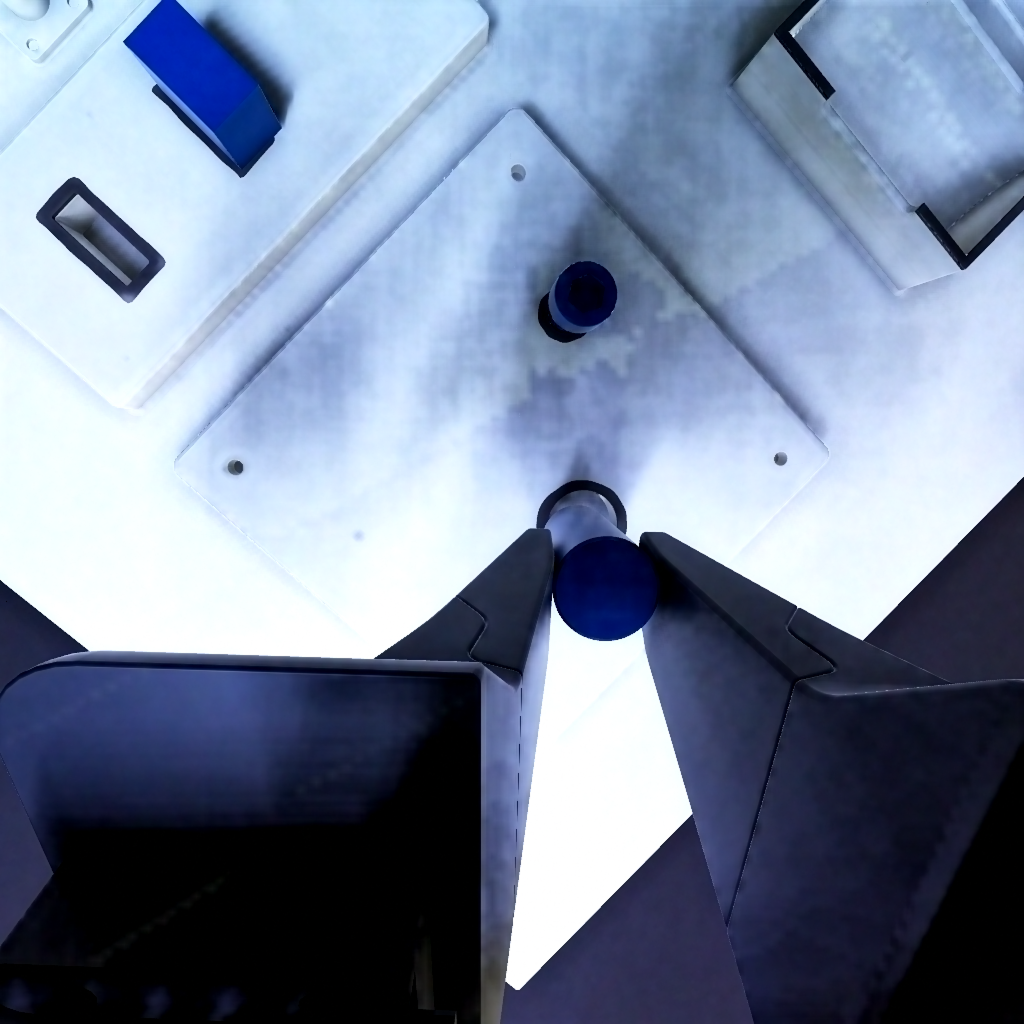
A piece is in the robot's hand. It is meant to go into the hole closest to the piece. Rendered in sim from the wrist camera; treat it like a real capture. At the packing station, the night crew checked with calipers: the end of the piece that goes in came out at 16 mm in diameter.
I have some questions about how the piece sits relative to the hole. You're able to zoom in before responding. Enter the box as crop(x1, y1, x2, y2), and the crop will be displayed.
crop(490, 400, 740, 650)
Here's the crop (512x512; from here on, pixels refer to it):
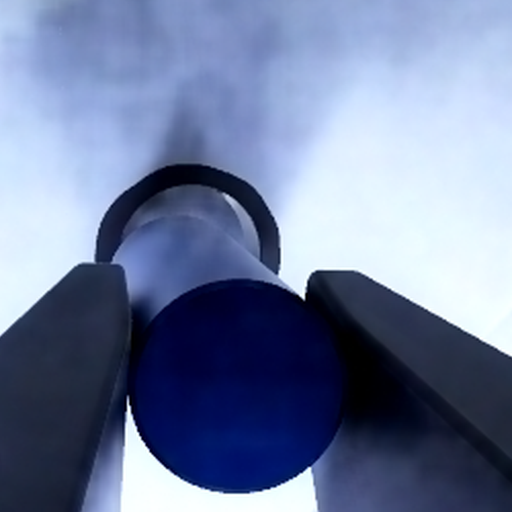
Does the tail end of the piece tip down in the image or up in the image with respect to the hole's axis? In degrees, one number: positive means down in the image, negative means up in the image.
-1
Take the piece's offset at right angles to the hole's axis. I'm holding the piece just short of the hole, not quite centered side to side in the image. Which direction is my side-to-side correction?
Rightward.
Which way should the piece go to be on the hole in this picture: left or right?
right
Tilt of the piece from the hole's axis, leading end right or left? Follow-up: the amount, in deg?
right, 7 deg
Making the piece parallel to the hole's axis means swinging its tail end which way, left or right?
right
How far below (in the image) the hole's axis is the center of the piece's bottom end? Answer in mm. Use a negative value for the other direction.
2
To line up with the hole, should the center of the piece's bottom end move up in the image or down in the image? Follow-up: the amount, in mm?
up, 2 mm
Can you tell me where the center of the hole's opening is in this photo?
(190, 258)
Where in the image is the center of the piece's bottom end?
(178, 285)
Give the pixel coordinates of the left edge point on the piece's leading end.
(106, 285)
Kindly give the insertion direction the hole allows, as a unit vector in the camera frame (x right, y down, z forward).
[-0.10, -0.12, 0.99]
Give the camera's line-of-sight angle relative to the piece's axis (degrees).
10 deg
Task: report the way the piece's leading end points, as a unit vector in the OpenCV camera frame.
[0.02, -0.10, 0.99]
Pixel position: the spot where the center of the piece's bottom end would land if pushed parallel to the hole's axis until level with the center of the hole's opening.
(168, 278)
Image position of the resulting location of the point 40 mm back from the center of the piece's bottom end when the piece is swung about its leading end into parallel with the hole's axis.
(281, 366)
